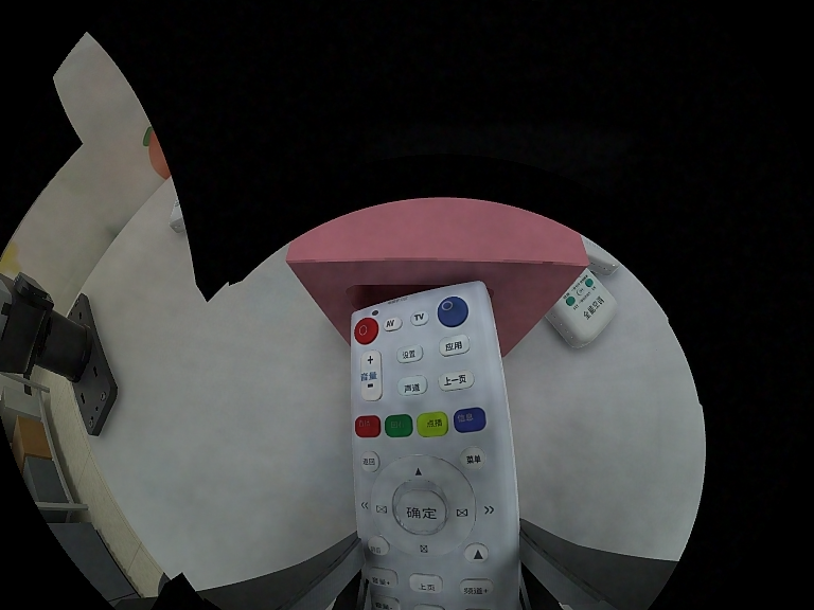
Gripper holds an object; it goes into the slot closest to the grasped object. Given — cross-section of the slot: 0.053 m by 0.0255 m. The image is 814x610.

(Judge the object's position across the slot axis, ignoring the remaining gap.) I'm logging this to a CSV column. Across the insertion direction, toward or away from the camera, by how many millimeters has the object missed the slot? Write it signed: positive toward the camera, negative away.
3
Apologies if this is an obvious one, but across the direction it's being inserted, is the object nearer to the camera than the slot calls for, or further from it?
nearer
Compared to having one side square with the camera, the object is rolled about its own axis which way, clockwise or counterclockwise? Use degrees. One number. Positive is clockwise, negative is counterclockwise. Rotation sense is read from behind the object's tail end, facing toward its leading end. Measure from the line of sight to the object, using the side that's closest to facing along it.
-19
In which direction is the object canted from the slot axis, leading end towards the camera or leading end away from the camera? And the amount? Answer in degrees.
Away, 1°
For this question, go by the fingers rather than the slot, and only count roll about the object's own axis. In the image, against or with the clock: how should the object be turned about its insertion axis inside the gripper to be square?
with the clock
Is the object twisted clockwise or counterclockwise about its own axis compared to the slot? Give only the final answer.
Counterclockwise
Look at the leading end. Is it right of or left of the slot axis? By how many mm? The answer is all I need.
0 mm
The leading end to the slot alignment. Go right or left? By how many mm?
0 mm
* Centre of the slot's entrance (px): (419, 301)
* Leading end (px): (418, 301)
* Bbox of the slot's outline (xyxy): [345, 284, 493, 314]
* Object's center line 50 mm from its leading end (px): (431, 446)
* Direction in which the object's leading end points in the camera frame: [-0.06, -0.90, 0.44]
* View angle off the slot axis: 64°
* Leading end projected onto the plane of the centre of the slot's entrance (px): (418, 297)
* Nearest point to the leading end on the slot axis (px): (419, 305)
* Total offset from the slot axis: 3 mm
